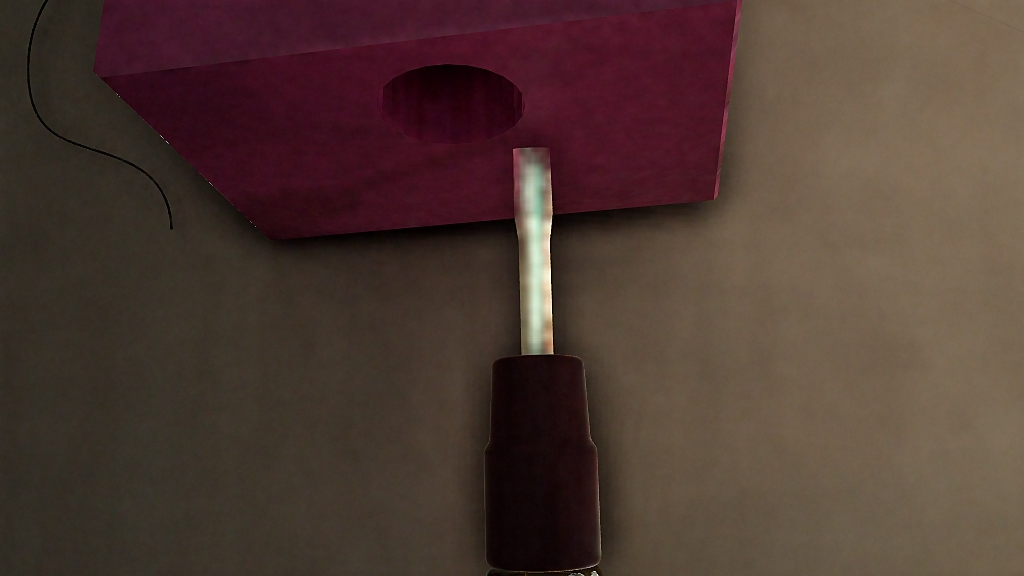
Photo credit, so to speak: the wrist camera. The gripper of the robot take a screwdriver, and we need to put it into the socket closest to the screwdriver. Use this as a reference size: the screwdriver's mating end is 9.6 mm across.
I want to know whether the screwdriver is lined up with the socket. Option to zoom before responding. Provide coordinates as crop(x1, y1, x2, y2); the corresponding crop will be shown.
crop(310, 40, 810, 540)
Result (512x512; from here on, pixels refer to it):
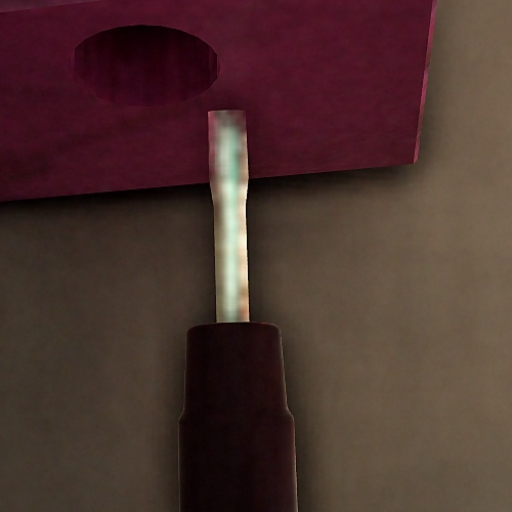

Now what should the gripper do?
Tilt the screwdriver's back end 10° closer to the camera, pivoting on its leading end. Shift the screwdriver 8 mm left and 5 mm closer to the camera. Then guide it straight in.
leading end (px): (226, 111)
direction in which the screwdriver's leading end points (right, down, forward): [-0.02, -0.98, 0.18]
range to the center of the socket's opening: 9.2 cm
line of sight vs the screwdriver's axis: 71°
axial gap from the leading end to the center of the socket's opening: 2 mm
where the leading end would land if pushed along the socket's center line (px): (226, 92)
